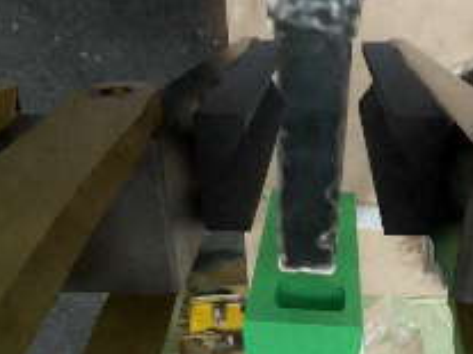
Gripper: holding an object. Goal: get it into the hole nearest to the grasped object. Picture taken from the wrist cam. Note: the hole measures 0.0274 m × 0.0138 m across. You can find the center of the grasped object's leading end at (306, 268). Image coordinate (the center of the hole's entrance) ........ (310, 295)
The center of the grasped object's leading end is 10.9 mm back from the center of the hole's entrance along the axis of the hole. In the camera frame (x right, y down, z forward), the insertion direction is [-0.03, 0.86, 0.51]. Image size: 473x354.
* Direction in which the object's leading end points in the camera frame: [-0.02, 0.85, 0.53]
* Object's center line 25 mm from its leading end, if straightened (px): (308, 216)
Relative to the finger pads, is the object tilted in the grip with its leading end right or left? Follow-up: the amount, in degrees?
Left, 1.3°
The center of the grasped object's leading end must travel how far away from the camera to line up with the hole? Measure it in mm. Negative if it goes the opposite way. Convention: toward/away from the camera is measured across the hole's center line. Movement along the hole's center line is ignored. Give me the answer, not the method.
-3.4
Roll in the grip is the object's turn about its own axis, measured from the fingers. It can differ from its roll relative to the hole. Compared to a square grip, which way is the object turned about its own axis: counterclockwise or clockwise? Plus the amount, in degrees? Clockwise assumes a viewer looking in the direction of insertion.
Clockwise, 2.8°
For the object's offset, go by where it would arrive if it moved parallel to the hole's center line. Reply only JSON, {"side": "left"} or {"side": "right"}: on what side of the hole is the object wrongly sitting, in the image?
{"side": "left"}
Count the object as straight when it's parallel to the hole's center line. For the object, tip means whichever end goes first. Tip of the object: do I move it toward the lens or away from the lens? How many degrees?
Toward the lens, 1.5°
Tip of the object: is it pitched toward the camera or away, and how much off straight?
Away, 1.5°
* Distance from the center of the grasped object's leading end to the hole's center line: 3.8 mm
